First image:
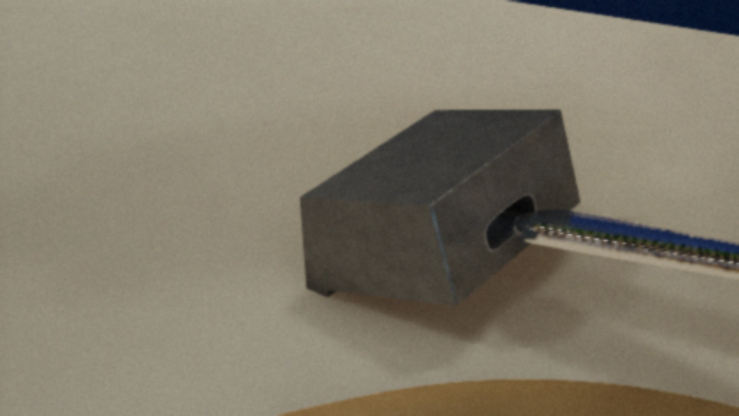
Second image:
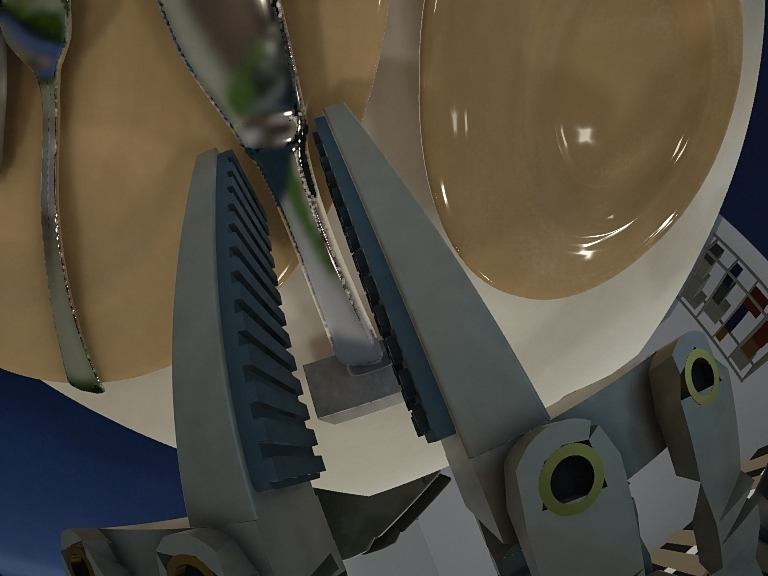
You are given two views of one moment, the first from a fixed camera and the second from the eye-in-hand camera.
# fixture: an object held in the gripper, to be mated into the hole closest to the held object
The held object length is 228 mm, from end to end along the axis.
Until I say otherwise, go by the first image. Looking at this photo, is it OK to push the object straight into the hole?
Not yet. Tilt the object's rear end 6 degrees up in the image and 4 degrees towards the camera, pivoting on its leading end. Move the object 4 mm towards the camera. Then push it straight in.
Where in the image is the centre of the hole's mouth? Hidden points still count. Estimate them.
(510, 221)
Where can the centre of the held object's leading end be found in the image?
(521, 220)
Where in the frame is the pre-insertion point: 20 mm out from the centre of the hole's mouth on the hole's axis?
(580, 225)
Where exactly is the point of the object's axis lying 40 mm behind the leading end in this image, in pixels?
(672, 249)
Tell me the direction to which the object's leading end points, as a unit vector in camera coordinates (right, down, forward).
[-0.78, -0.16, 0.60]
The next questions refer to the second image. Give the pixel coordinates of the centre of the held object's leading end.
(362, 362)
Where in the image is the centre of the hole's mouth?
(371, 363)
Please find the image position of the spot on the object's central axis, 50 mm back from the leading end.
(339, 306)
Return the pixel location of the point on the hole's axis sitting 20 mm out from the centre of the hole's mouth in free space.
(368, 350)
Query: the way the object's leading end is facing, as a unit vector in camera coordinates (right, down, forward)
[0.09, 0.55, 0.83]
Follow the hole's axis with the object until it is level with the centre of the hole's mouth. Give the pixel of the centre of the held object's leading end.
(362, 362)
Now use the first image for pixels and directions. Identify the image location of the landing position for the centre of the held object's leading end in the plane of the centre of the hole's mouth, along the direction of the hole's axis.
(520, 220)
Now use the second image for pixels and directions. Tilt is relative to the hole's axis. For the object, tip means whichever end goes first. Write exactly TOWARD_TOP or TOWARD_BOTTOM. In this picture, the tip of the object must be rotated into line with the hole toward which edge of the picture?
TOWARD_TOP
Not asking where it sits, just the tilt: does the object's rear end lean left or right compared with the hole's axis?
left
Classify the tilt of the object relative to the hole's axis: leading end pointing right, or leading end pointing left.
right
